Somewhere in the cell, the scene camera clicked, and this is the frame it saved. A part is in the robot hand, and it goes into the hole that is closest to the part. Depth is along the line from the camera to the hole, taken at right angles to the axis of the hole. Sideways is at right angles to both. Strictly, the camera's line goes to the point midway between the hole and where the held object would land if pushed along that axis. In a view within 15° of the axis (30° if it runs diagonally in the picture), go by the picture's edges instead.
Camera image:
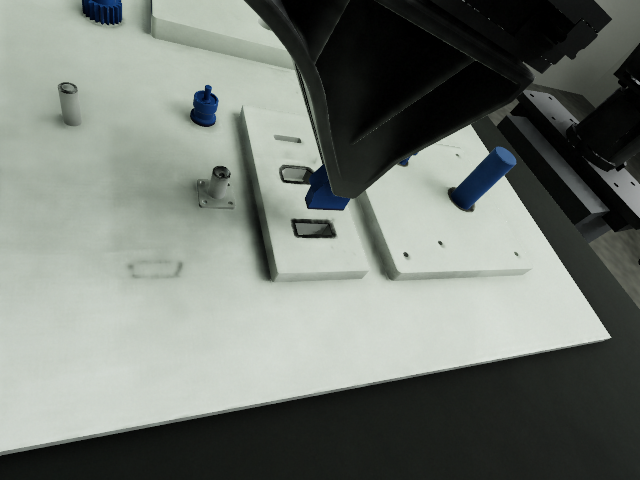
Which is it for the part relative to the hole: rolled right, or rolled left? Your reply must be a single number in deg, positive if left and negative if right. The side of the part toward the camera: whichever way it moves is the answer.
0.8

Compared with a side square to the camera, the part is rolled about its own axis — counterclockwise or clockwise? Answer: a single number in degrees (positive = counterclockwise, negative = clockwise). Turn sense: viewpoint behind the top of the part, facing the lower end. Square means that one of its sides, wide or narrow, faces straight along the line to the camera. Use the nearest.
35.3

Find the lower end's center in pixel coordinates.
x=324, y=204

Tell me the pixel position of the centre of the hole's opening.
x=314, y=228

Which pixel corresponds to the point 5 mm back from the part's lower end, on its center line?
x=328, y=197

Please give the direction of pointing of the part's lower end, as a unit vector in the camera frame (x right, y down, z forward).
[-0.34, 0.57, 0.74]

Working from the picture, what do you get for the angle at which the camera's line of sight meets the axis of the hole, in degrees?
43.3

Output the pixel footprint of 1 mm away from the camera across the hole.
1.4

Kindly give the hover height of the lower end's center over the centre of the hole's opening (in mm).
19

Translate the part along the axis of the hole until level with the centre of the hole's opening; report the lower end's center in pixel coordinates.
x=309, y=228
